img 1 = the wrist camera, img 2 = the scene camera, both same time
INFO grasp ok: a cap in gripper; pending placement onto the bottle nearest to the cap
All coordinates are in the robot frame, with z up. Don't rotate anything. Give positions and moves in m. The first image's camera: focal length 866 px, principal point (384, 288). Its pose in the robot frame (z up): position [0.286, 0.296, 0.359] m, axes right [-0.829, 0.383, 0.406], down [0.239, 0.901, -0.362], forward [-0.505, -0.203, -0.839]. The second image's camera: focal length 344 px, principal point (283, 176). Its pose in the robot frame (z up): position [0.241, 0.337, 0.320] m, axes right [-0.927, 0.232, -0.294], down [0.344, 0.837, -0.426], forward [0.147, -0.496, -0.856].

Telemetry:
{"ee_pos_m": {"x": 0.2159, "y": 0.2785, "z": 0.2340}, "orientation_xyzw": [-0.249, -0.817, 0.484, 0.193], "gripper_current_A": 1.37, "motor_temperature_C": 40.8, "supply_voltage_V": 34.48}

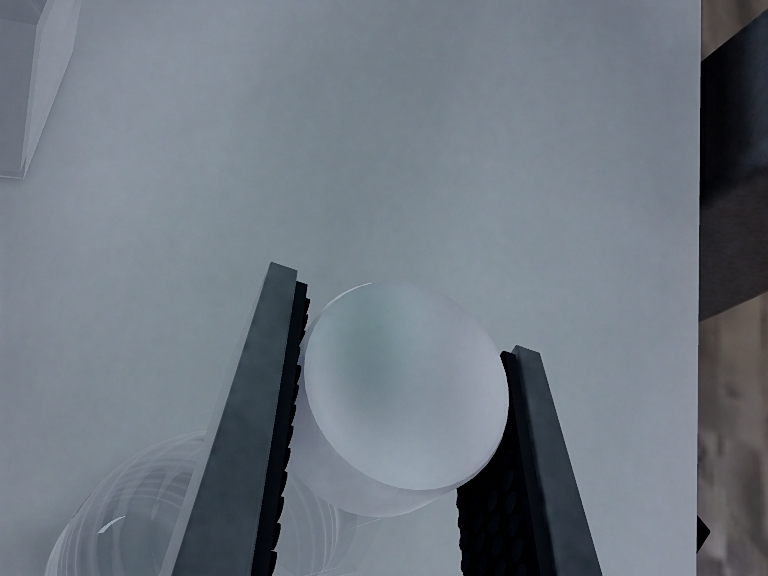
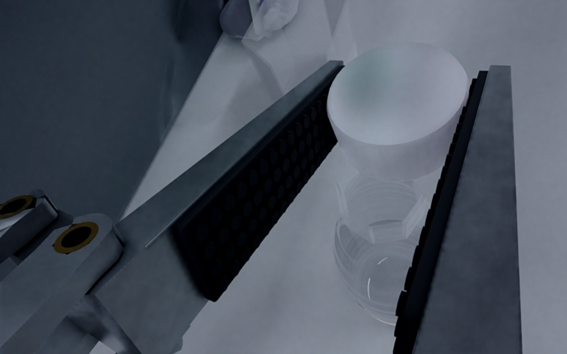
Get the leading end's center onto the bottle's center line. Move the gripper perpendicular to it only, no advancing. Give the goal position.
{"x": 0.2259, "y": 0.2872, "z": 0.2340}
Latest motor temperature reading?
40.8 C
